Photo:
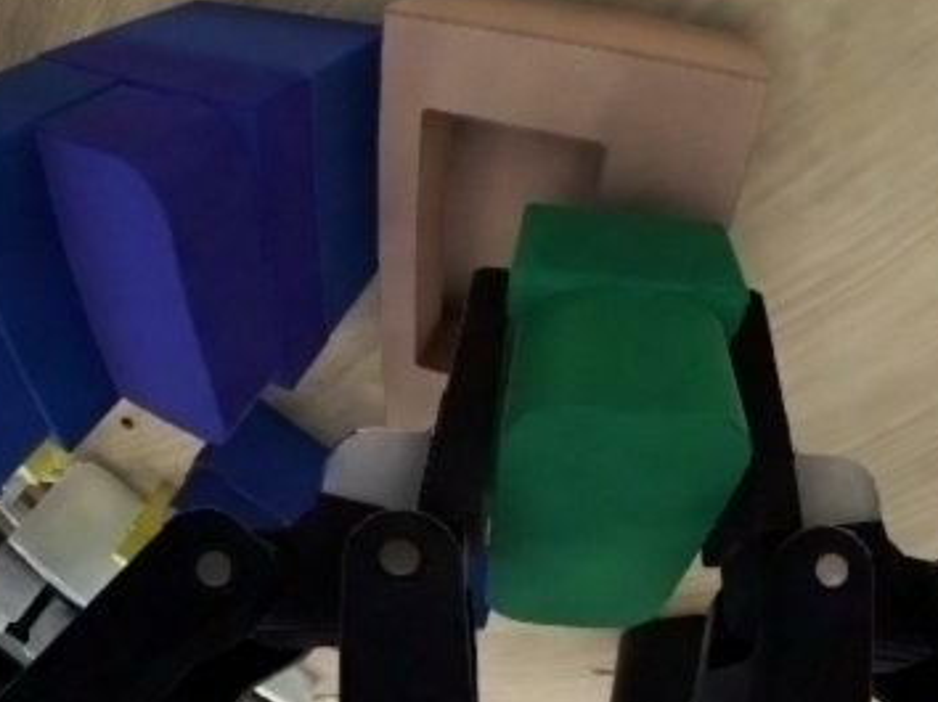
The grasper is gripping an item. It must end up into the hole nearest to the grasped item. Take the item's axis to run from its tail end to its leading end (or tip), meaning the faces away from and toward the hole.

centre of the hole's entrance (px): [494, 274]
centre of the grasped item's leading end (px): [597, 362]
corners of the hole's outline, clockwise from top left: [421, 106], [606, 143], [554, 401], [414, 365]
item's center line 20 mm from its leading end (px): [597, 448]
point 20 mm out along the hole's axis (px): [464, 340]
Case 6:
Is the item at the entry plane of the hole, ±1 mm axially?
no
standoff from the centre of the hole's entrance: 13.7 mm
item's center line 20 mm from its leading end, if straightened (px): [581, 448]
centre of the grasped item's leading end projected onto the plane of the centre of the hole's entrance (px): [605, 315]
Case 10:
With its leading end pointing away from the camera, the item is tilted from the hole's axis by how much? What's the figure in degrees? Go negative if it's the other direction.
2
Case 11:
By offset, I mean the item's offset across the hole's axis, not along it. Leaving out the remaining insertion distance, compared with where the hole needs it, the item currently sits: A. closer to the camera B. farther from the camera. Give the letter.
B
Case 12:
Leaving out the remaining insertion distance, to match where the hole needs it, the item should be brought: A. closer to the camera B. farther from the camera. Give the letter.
A
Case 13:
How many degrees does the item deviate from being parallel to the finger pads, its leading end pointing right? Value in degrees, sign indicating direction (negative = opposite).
0
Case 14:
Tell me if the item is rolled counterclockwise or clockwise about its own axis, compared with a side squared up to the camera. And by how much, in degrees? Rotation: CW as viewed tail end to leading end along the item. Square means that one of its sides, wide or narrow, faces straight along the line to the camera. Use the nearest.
9 degrees clockwise
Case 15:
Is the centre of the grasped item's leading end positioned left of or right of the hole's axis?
right
